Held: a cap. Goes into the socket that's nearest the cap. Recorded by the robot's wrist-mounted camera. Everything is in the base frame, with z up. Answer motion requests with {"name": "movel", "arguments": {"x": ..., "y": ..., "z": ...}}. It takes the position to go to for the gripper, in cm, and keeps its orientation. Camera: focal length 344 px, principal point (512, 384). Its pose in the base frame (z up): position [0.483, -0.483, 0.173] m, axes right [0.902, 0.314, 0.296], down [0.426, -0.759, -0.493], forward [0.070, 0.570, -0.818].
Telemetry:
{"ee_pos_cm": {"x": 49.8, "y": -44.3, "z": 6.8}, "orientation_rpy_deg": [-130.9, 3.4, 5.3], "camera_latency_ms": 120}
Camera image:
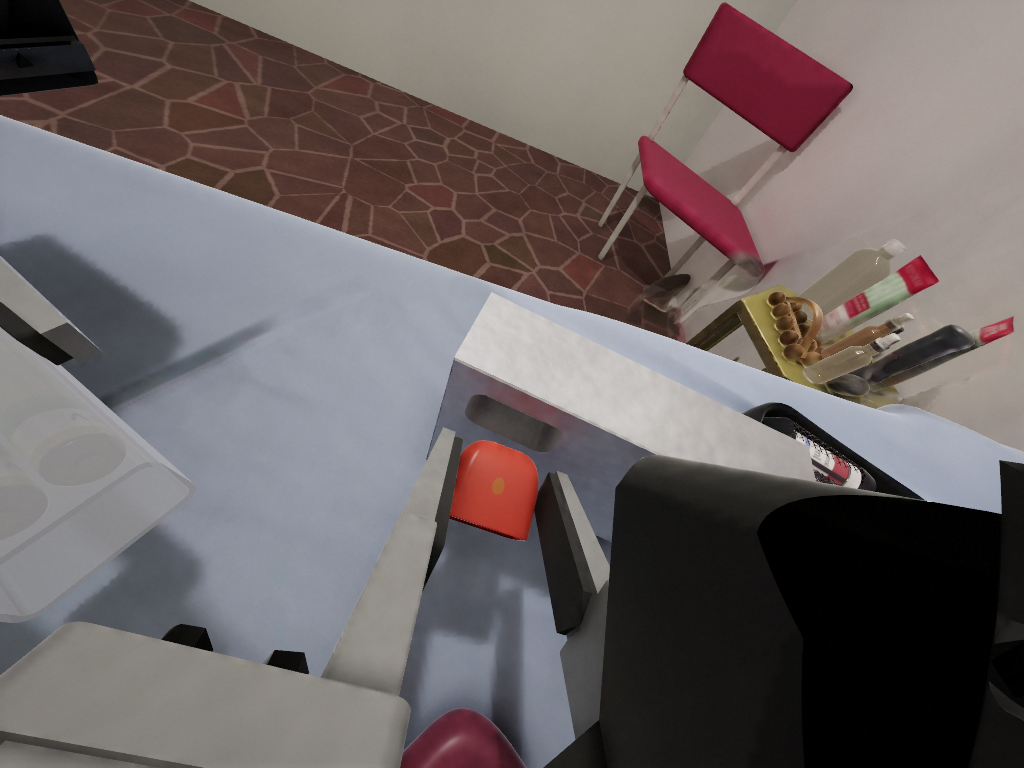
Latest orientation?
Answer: [-130.9, 3.4, 5.3]
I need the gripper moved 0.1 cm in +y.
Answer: {"name": "movel", "arguments": {"x": 49.8, "y": -44.2, "z": 6.8}}
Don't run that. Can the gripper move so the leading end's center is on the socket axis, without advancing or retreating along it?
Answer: {"name": "movel", "arguments": {"x": 49.7, "y": -44.3, "z": 7.2}}
